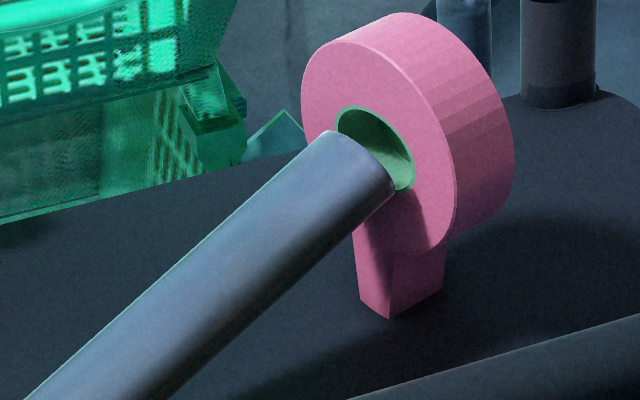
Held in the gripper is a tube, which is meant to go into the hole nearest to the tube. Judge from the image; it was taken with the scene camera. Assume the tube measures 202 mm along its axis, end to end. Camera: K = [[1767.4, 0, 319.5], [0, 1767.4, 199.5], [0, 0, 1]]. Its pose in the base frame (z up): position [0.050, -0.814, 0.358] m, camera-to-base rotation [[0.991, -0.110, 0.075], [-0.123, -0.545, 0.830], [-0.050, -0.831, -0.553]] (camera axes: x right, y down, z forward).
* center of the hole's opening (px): (374, 149)
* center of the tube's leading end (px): (359, 162)

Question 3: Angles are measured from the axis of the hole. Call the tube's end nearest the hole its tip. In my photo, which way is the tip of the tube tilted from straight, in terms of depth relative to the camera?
Toward the camera

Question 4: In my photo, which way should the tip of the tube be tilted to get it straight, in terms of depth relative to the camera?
Away from the camera

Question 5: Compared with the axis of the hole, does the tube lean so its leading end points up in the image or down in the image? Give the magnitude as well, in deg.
up, 14°

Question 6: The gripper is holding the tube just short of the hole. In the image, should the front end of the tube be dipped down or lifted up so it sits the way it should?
down
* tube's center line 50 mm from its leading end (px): (245, 265)

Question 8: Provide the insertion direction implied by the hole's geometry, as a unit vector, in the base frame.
[0.83, 0.55, 0.00]
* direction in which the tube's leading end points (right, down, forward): [0.71, -0.64, 0.31]

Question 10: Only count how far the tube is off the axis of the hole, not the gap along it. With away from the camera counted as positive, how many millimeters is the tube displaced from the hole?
1.3 mm
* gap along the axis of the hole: 6.5 mm

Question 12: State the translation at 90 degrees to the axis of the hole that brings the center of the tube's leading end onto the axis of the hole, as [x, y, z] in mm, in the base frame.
[0.1, -0.1, 1.9]

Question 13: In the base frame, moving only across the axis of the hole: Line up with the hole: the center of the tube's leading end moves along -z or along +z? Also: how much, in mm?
+z, 1.9 mm
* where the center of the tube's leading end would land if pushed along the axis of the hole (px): (374, 154)
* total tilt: 19°
